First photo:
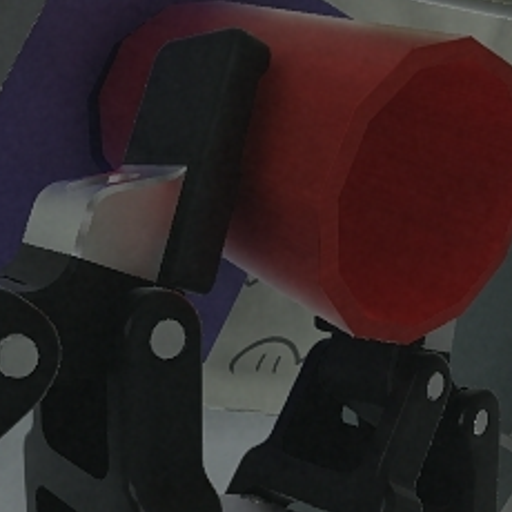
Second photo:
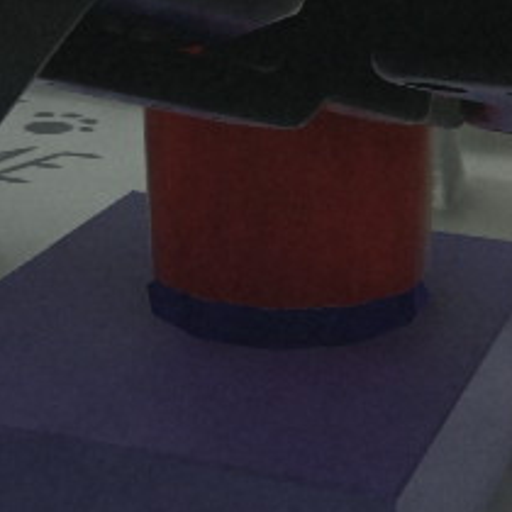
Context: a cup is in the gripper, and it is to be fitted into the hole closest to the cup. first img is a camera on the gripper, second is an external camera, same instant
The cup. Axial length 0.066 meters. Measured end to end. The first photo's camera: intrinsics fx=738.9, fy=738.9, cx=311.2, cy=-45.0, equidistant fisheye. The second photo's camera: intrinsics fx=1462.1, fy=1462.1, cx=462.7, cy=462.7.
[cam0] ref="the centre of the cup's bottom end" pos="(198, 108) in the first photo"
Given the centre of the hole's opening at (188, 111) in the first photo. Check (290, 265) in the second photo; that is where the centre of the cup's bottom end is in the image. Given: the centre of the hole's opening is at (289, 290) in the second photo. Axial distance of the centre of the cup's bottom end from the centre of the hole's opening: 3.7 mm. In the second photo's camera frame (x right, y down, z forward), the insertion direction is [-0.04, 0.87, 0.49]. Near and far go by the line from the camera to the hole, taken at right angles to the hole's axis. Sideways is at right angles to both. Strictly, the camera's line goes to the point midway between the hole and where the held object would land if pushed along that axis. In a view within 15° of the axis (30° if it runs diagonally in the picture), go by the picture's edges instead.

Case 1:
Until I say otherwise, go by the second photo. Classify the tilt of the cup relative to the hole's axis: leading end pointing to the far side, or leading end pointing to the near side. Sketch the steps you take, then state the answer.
If it were straight, the cup would be seen about 68° from end-on
It's seen about 73° from end-on
Its tail end leans 73 - 68 = 5° to the far side, so its leading end points to the near side
So: Near side
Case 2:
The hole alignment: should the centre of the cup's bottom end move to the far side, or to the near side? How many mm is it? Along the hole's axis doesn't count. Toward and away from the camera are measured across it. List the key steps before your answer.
The second photo: leading end at (290, 265), hole at (289, 290)
The first photo: leading end at (198, 108), hole at (188, 111)
Let g be the gap along the axis, d the offset away from the second photo's camera, and s the offset to the right in the second photo
s ≈ 0.2 mm
In the second photo it looks 4.1 mm out along the axis: 0.92 g + 0.39 d = 4.1
In the first photo it looks -1.8 mm across the axis (down is positive): -0.89 d - 0.46 s = -1.8
Solving: g = 3.6 mm, d = 1.9 mm
So: Near side, 1.9 mm
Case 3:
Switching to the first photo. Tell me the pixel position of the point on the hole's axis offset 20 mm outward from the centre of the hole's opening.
(238, 141)
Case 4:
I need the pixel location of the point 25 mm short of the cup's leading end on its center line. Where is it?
(268, 135)
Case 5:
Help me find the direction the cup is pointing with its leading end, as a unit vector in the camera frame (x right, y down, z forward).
[-0.63, -0.03, 0.78]
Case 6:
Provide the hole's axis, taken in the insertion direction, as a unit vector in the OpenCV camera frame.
[-0.61, -0.11, 0.79]
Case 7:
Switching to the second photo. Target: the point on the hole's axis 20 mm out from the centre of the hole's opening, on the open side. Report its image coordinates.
(287, 171)
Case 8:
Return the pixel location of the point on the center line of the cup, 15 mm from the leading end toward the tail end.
(289, 173)
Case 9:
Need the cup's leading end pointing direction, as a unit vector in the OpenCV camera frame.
[-0.04, 0.91, 0.42]
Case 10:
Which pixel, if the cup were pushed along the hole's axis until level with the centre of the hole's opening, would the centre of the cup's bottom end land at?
(290, 286)
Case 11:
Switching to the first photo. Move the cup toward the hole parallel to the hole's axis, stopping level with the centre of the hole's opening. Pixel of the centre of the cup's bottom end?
(189, 103)
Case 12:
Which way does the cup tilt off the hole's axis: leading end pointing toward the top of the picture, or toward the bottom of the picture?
Down
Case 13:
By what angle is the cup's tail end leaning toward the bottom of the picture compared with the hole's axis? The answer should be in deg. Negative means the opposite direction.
-4
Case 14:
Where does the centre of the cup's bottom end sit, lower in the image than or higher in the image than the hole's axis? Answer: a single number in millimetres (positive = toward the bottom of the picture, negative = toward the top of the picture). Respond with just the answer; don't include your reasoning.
-1.8
